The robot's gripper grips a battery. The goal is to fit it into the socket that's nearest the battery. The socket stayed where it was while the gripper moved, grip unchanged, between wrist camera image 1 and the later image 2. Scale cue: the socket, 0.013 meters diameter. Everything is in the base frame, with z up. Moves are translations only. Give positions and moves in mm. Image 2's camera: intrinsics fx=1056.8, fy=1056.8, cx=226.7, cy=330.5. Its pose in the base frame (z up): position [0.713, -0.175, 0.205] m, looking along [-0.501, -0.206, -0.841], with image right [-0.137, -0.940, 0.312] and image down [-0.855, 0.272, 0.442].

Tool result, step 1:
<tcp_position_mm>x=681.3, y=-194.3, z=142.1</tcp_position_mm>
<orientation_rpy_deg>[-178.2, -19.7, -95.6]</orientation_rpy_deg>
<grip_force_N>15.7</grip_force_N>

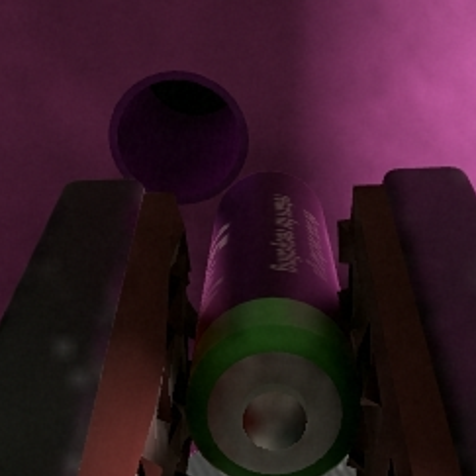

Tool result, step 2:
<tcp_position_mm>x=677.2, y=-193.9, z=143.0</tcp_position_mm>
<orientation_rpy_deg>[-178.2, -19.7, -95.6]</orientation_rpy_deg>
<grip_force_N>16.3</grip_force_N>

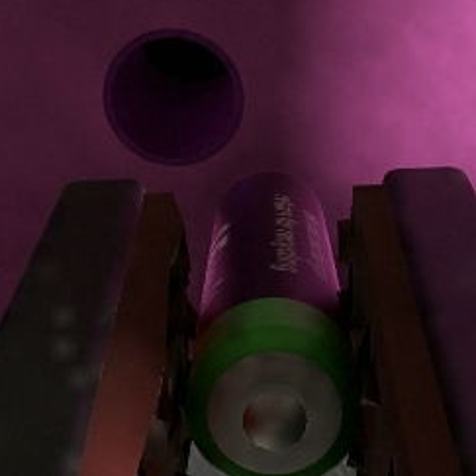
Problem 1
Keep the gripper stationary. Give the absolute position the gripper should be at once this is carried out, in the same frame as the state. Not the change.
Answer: x=677.2, y=-193.9, z=143.0
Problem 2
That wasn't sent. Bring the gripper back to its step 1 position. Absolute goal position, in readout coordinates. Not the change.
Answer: x=681.3, y=-194.3, z=142.1
